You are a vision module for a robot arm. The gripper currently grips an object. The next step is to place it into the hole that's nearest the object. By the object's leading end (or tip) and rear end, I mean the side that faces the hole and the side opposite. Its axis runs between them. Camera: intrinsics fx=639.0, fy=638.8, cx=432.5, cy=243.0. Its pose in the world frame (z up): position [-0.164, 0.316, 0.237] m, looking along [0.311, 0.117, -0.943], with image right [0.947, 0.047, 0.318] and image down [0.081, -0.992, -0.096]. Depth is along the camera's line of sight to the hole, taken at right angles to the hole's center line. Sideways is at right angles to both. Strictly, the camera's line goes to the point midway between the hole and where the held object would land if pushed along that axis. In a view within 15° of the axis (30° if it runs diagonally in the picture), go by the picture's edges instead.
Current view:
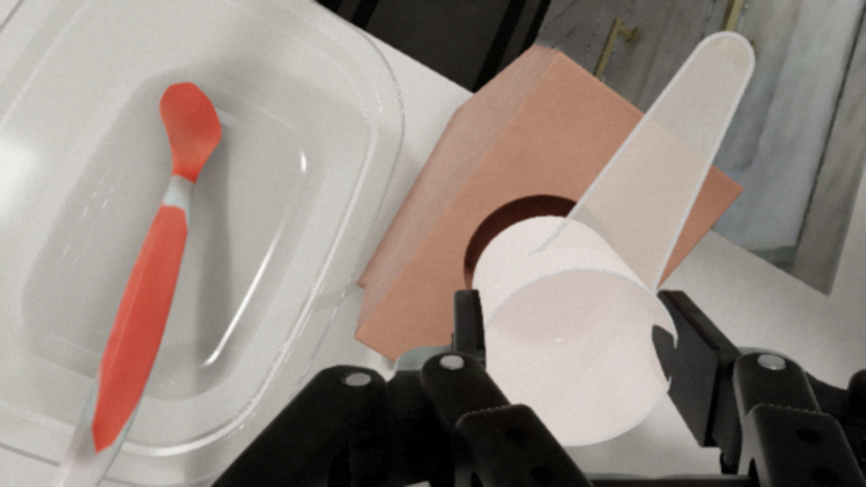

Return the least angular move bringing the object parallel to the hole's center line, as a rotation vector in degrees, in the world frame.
[0, 0, 0]

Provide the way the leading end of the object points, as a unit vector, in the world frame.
[0.27, 0.45, -0.85]

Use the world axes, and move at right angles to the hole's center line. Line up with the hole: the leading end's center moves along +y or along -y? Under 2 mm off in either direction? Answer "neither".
+y

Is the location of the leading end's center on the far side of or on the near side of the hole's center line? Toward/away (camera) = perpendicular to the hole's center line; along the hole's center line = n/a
far side

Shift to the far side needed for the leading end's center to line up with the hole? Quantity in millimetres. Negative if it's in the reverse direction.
-4
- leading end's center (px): [543, 281]
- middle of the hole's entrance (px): [539, 267]
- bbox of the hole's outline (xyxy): [463, 194, 614, 335]
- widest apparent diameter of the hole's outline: 153 px
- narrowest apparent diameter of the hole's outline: 138 px
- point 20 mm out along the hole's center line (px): [550, 294]
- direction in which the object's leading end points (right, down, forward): [0.00, -0.34, 0.94]
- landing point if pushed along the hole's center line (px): [542, 278]
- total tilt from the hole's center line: 0°
